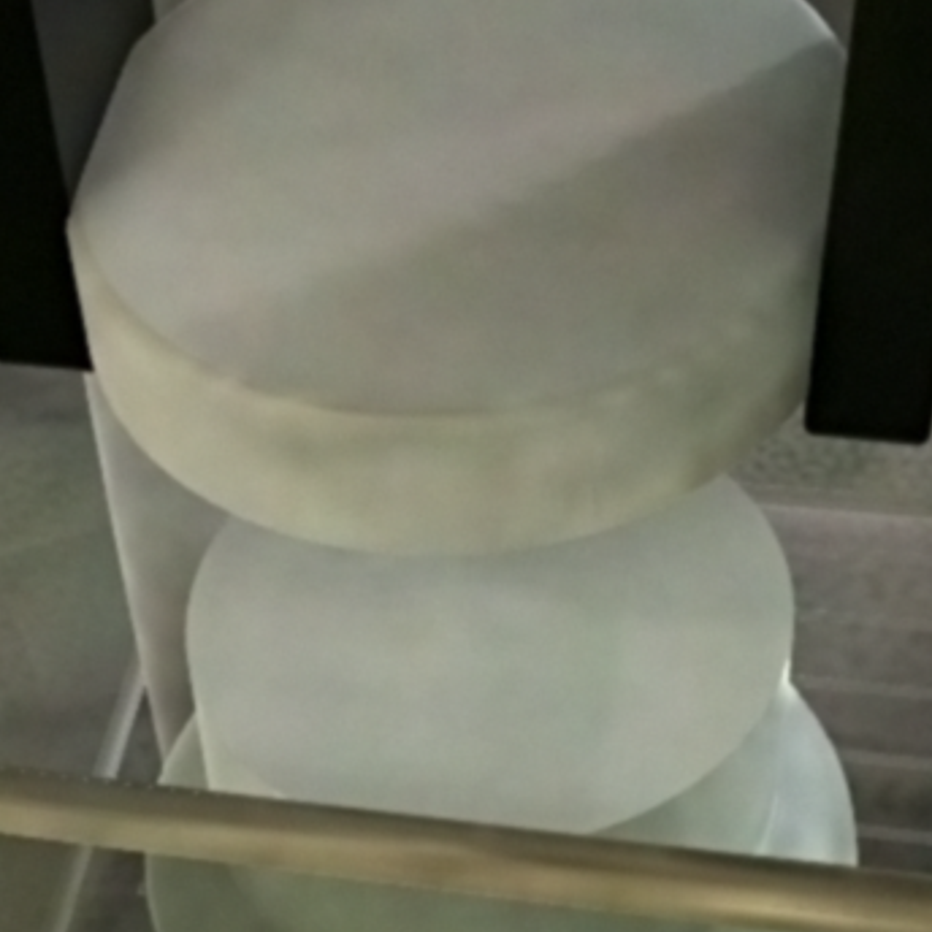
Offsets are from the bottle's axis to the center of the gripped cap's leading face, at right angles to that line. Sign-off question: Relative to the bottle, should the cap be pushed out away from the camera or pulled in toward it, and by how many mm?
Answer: In toward the camera, 5.3 mm
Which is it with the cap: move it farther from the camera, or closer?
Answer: Move it closer to the camera, 5.3 mm.
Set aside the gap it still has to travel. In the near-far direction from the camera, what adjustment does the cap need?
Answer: Move it nearer the camera.
